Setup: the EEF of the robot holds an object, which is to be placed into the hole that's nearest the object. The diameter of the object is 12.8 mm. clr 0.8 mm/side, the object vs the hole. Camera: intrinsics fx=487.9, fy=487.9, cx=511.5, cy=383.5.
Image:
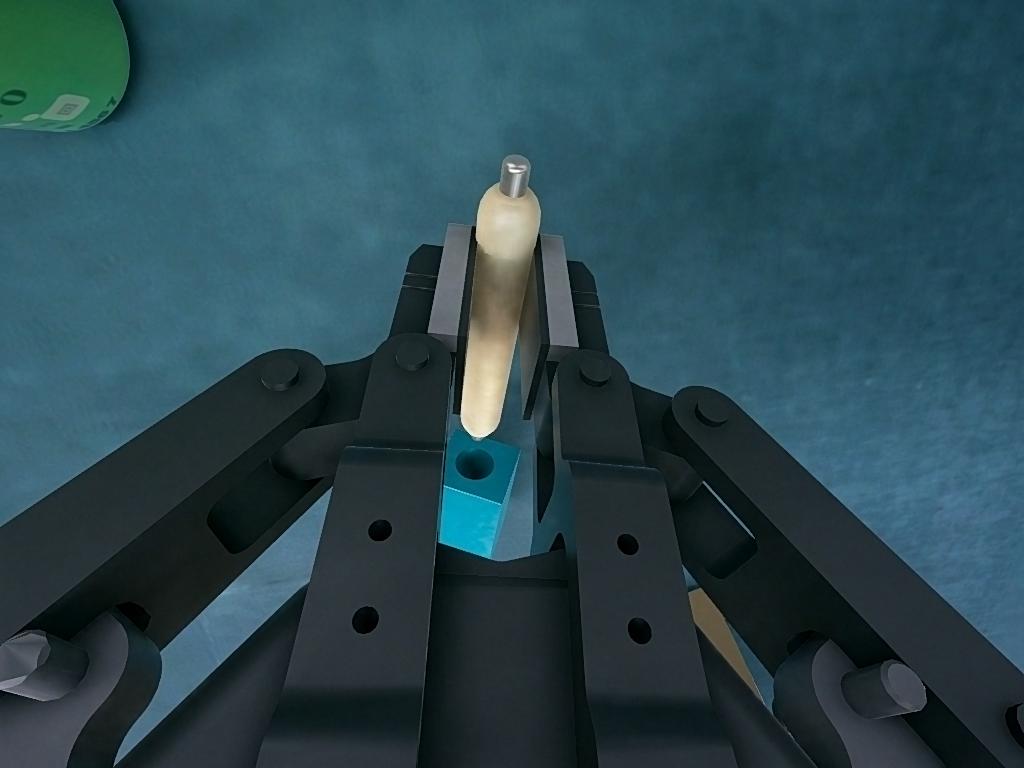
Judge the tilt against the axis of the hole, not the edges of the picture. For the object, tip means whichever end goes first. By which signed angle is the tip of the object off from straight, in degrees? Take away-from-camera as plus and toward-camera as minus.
+9°
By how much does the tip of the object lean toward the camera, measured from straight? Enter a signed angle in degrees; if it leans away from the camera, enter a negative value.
-9°
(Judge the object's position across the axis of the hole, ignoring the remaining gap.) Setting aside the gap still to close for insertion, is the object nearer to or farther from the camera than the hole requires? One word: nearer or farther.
nearer
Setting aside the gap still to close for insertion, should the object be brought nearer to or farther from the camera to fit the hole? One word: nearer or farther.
farther
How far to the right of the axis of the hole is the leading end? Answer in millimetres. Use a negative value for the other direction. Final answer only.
-0.4
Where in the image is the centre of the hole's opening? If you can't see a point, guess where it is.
x=474, y=463
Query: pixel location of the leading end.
x=477, y=437
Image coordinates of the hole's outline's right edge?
x=494, y=466
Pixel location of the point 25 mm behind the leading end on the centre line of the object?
x=483, y=394
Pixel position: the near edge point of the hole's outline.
x=472, y=479
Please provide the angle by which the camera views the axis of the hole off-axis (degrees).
37
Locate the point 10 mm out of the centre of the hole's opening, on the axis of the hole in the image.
x=477, y=446
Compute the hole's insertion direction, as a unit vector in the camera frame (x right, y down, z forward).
[-0.14, 0.72, 0.68]
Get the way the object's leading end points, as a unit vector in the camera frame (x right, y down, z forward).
[-0.13, 0.60, 0.79]
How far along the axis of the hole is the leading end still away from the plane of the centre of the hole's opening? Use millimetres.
17.5 mm
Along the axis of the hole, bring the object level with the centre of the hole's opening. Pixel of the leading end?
x=473, y=468
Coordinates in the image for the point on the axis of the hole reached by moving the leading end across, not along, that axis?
x=479, y=432
